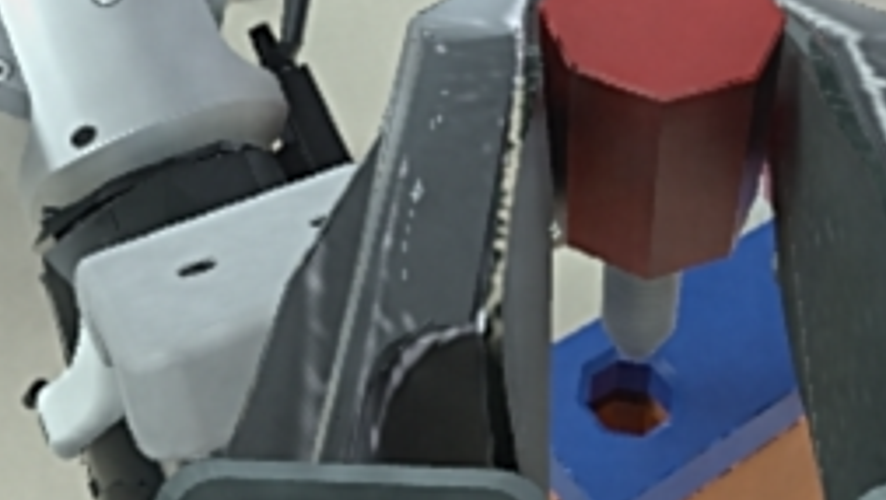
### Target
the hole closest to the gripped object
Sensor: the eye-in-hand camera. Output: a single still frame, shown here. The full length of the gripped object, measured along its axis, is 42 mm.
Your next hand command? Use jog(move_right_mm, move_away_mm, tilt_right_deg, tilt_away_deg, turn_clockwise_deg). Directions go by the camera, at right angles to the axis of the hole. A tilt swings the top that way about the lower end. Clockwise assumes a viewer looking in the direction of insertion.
jog(-0.2, 0.1, 0, 4, 0)
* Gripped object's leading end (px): [636, 340]
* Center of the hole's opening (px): [630, 391]
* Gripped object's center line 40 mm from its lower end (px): [661, 28]
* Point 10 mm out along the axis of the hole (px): [635, 324]
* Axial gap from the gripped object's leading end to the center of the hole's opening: 7.7 mm
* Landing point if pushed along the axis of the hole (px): [631, 391]
